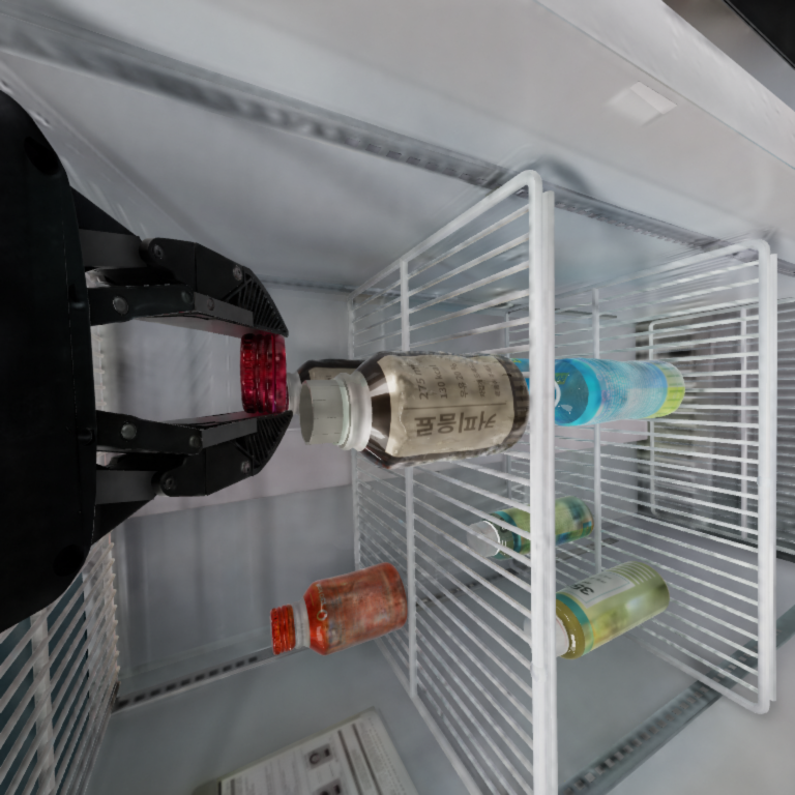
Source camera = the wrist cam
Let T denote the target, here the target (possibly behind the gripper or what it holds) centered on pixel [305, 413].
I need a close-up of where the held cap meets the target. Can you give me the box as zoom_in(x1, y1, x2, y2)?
zoom_in(160, 270, 380, 490)
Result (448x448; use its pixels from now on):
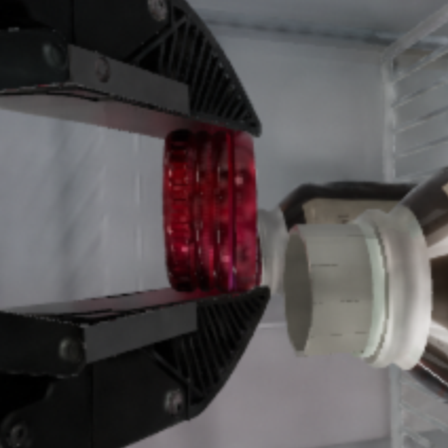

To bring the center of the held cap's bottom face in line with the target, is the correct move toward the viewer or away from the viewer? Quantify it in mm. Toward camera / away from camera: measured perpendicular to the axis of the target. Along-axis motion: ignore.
Hard to tell from this view: probably between 8 mm toward and 2 mm away. I'd look again from closer, or from another side.

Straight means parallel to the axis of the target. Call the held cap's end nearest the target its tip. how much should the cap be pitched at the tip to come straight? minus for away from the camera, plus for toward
-6°

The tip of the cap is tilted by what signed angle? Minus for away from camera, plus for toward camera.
+6°

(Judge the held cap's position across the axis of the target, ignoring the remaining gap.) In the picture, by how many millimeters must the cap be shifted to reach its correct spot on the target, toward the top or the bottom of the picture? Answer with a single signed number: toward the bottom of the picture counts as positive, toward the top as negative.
+20 mm

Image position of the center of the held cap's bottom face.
(254, 212)

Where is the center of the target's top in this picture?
(296, 291)

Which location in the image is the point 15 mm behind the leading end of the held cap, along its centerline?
(187, 211)

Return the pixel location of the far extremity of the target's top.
(282, 289)

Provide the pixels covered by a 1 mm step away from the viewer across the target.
0.9

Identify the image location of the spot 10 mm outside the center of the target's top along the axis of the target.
(254, 293)

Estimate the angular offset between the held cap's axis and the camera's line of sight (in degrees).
87 degrees

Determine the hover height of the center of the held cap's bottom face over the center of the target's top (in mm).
9 mm

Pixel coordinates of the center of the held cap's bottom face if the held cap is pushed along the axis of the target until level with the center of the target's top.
(294, 211)
